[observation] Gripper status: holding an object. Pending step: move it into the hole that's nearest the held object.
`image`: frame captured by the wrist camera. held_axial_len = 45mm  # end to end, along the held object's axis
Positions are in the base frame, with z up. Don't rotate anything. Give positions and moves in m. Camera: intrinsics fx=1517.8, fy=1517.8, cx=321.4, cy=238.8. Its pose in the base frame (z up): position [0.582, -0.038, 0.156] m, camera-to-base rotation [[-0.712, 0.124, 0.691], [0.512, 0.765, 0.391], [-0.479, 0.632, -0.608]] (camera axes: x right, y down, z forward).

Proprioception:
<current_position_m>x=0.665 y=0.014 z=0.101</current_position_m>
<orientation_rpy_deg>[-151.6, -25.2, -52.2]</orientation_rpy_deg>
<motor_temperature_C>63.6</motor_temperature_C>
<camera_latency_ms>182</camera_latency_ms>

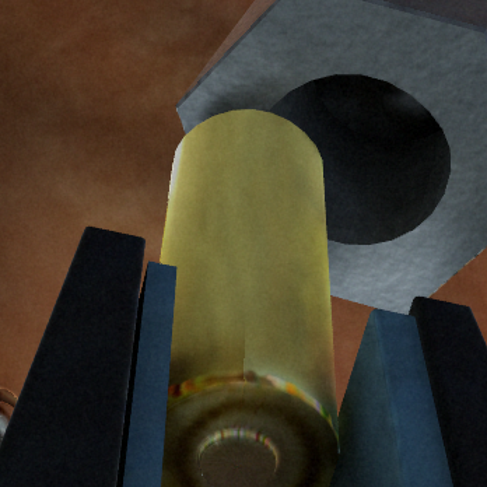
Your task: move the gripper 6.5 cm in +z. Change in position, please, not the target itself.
x=0.000 y=0.000 z=0.065
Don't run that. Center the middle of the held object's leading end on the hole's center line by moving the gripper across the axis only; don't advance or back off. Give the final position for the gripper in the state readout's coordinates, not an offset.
x=0.657 y=0.019 z=0.098
